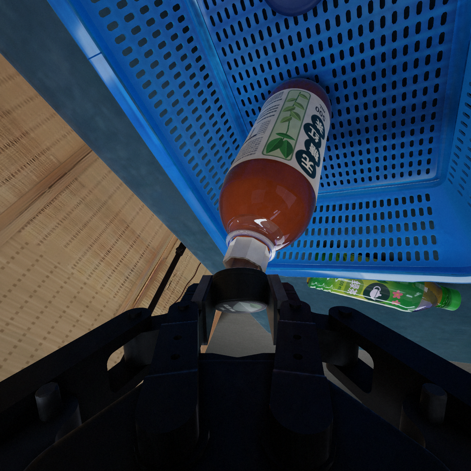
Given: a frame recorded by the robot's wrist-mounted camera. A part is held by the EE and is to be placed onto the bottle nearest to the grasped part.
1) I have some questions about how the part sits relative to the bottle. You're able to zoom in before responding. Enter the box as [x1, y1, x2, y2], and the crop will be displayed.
[200, 240, 300, 340]
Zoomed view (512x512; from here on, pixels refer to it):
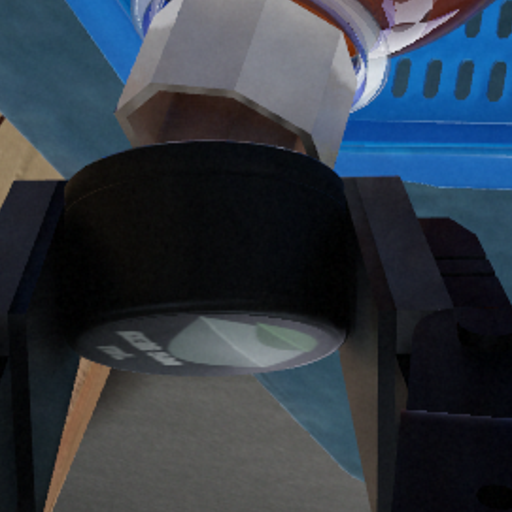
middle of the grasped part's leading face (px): (204, 191)
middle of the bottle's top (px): (220, 148)
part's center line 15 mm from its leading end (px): (206, 327)
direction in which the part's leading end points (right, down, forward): [-0.01, -0.87, 0.49]
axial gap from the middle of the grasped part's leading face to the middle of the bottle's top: 5.7 mm
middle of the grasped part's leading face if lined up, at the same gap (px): (205, 191)
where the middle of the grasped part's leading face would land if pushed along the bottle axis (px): (219, 148)
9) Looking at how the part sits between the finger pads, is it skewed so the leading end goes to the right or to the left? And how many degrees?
left, 0.6°
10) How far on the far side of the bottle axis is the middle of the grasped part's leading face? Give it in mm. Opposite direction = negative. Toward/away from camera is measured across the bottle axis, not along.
0.0
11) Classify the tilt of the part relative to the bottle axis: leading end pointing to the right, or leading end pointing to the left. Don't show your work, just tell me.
left
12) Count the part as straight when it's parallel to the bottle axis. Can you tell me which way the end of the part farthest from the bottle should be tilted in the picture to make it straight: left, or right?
Left
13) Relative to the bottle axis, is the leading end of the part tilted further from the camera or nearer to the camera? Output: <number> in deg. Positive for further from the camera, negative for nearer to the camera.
-6.0
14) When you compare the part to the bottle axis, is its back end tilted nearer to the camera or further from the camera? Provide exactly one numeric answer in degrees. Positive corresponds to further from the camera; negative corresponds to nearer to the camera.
6.0
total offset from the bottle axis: 0.2 mm
